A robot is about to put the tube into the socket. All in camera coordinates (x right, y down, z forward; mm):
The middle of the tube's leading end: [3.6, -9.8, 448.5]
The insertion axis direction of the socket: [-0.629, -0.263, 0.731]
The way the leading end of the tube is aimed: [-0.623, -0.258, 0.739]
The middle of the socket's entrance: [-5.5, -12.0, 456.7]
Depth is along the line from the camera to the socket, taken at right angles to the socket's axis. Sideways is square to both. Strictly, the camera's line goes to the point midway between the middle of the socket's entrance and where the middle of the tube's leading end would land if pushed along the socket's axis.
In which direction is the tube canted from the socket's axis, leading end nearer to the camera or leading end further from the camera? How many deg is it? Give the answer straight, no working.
further, 1°
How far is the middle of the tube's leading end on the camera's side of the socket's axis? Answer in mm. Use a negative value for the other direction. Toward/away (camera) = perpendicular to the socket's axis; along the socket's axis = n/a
-1.2
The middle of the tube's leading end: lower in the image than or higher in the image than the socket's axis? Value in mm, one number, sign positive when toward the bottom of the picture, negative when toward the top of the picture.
-1.4
